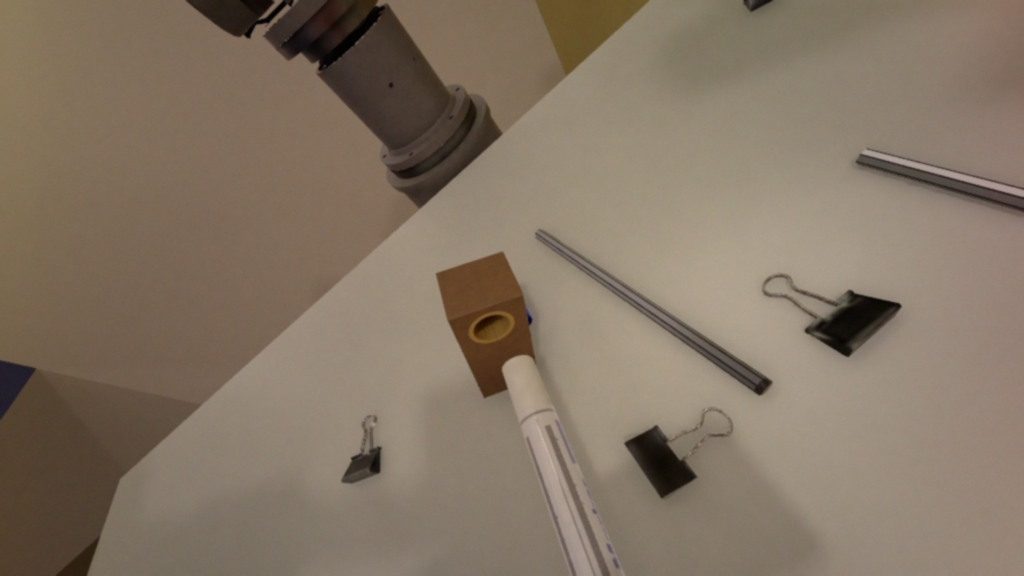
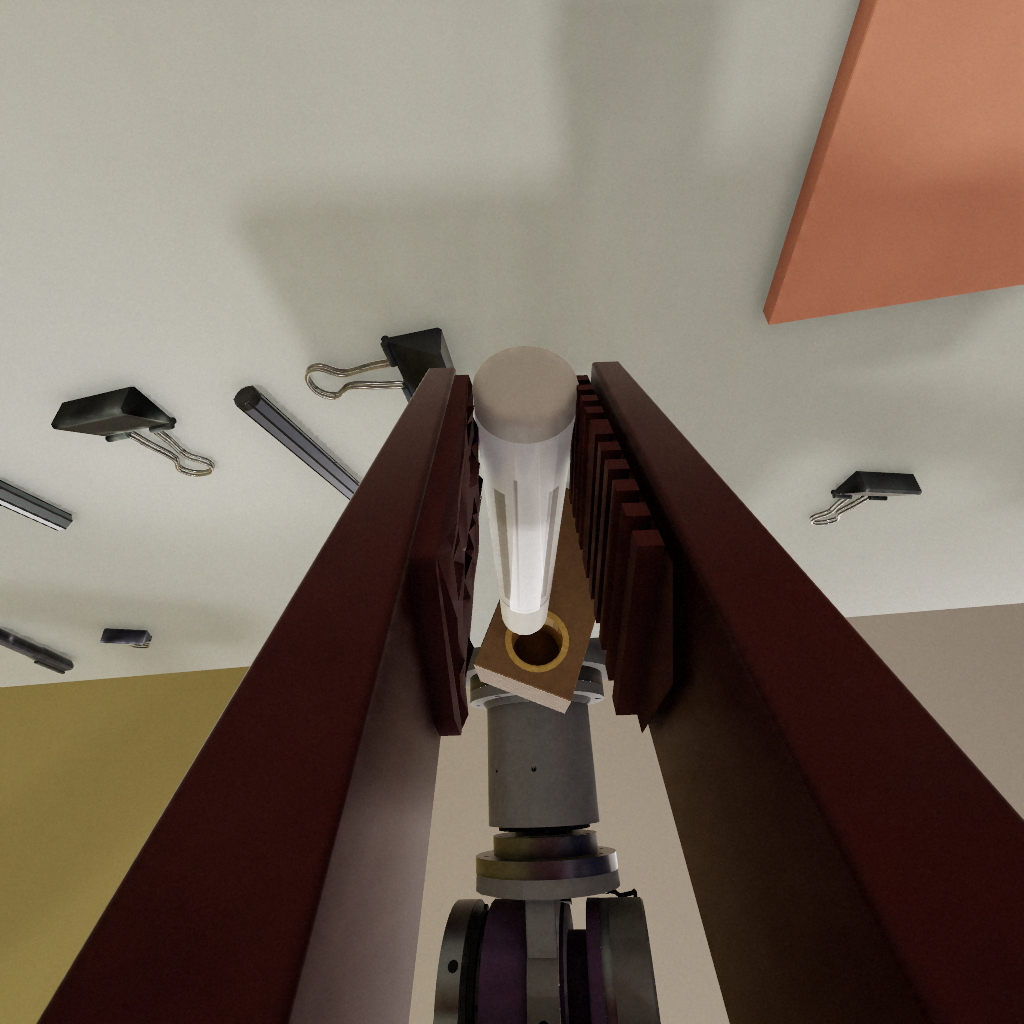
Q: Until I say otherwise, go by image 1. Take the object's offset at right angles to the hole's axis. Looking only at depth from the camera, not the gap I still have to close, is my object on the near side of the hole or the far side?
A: It's on the far side.
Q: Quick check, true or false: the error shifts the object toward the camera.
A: False
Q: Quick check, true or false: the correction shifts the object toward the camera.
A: True
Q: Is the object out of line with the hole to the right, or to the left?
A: right
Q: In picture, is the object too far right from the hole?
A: Yes
